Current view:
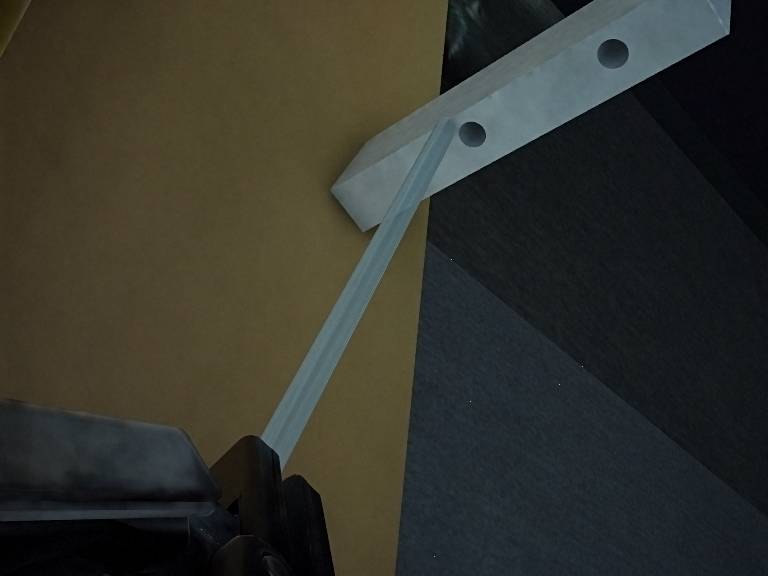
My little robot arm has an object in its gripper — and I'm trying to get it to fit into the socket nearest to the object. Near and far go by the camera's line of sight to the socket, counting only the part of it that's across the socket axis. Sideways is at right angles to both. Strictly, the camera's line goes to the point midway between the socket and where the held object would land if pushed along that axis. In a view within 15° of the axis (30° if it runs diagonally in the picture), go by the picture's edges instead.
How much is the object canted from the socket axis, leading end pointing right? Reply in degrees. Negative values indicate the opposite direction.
-2
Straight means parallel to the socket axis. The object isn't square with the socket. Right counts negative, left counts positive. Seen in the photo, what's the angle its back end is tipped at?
-2°
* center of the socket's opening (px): (472, 134)
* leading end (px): (446, 126)
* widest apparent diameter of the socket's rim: 28 px
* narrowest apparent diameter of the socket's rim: 25 px
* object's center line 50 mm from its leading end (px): (400, 213)
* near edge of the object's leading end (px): (451, 118)
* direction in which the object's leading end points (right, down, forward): [0.29, -0.57, 0.77]
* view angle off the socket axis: 29°
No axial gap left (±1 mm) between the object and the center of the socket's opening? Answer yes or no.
yes
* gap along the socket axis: 0.2 mm
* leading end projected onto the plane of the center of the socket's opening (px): (447, 126)
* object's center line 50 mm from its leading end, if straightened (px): (394, 211)
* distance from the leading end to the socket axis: 7.8 mm
